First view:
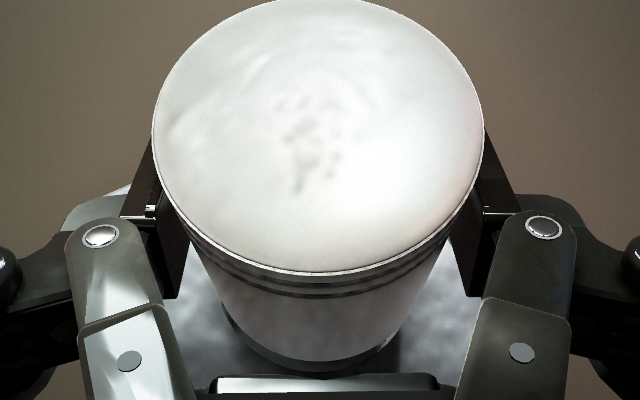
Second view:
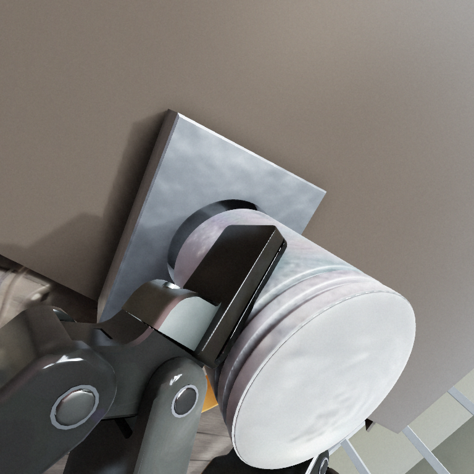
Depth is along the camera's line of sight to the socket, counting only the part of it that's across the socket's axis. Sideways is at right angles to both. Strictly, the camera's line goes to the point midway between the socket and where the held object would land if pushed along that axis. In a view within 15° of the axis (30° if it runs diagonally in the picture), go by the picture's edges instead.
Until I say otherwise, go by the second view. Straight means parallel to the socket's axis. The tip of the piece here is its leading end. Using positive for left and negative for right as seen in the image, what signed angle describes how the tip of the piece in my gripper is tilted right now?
3°

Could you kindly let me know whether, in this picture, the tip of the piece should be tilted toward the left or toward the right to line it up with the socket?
The tip should be tilted toward the right.

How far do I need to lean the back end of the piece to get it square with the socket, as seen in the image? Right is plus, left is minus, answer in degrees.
-3°

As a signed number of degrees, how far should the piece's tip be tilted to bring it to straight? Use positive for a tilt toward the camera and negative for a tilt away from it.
+5°

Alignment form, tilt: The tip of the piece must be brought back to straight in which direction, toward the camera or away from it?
The tip must be brought back 5° toward the camera.

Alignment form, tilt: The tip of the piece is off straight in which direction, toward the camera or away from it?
The tip is off straight by 5° away from the camera.
